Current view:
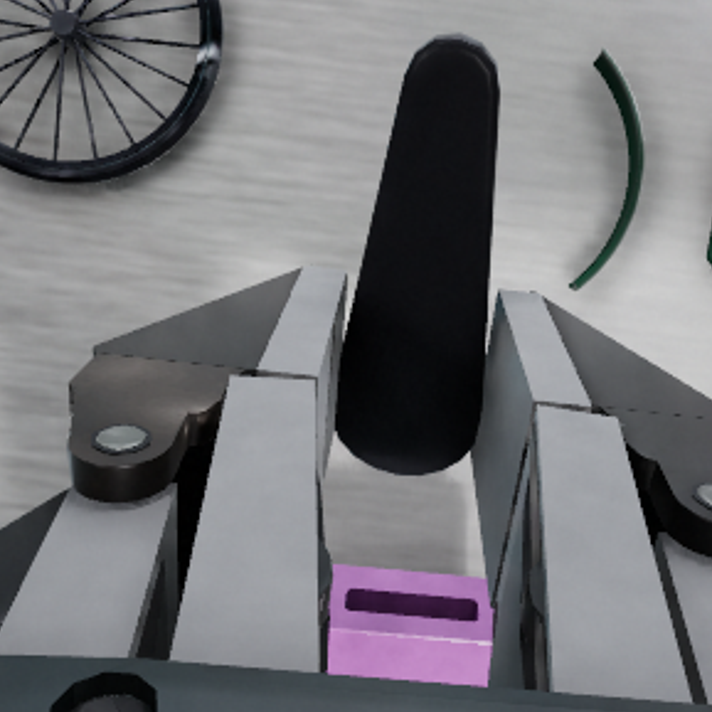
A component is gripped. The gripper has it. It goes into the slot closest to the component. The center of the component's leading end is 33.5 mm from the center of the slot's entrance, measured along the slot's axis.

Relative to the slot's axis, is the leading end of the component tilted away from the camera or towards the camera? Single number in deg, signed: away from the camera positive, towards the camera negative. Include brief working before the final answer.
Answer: If it were straight, the component would be seen about 59° from end-on
It's seen about 47° from end-on
Its tail end leans 59 - 47 = 12° towards the camera, so its leading end points away from the camera
Final answer: 12
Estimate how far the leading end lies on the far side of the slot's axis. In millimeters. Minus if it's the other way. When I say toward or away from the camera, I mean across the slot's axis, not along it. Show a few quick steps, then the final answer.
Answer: Leading end at (398, 469), slot at (412, 604)
Gap along the axis ≈ 33.5 mm
Pushed straight in, it lands at (380, 630)
Its miss has a component of 28.8 px towards the camera
Scale that way ≈ 3.72 px/mm
Offset = 28.8 / 3.72 = 7.7 mm
Final answer: -7.7
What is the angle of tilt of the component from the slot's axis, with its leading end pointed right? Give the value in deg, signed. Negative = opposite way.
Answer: -1
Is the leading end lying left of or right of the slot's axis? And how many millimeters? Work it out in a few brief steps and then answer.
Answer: Leading end at (398, 469), slot at (412, 604)
Gap along the axis ≈ 33.5 mm
Pushed straight in, it lands at (380, 630)
Its miss has a component of 28.0 px left
Scale that way ≈ 5.44 px/mm
Offset = 28.0 / 5.44 = 5.1 mm
Final answer: 5.1 mm left
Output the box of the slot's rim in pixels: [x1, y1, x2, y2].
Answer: [343, 587, 479, 622]
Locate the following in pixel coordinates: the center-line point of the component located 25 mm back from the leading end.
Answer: (415, 339)
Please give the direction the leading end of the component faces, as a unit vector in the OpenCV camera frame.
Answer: [-0.12, 0.78, 0.61]
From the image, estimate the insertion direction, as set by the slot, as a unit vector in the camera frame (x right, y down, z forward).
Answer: [-0.11, 0.89, 0.43]
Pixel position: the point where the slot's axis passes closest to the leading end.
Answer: (432, 450)
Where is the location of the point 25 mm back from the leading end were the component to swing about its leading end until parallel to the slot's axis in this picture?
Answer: (414, 323)
